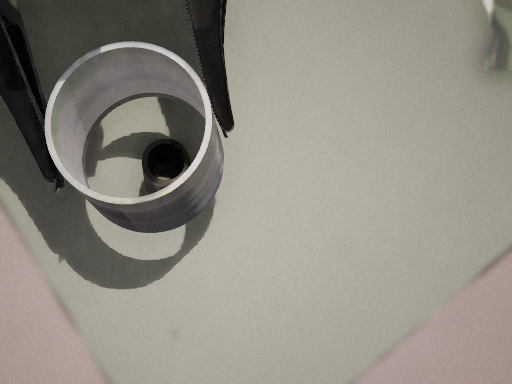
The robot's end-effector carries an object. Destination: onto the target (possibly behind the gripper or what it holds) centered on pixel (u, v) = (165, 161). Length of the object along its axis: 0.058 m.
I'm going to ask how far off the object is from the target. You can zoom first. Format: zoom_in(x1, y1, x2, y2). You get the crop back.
zoom_in(30, 60, 230, 260)
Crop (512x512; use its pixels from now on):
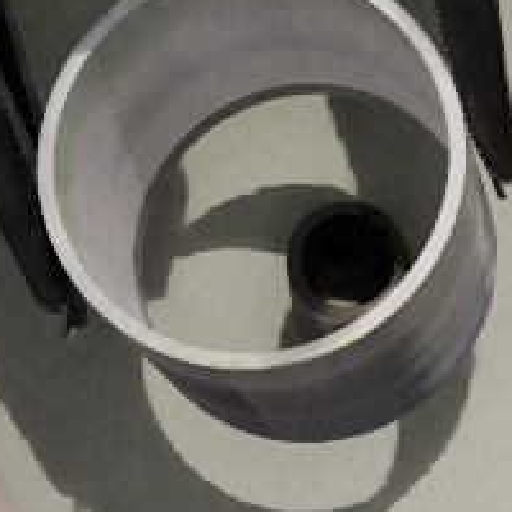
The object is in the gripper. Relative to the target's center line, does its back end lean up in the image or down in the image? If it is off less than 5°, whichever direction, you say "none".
none
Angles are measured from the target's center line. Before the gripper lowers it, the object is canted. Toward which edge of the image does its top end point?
Left
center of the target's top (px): [348, 260]
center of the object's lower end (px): [312, 260]
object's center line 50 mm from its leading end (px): [260, 173]
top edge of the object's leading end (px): [315, 81]
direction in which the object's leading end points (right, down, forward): [0.04, 0.19, 0.98]
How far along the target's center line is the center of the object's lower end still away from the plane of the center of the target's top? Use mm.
Unclear from nearly end-on: about 0 to 18 mm. A look from the side would help.
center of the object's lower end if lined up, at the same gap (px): [347, 255]
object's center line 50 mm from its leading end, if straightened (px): [304, 175]
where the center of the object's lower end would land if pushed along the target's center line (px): [312, 265]
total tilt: 7°
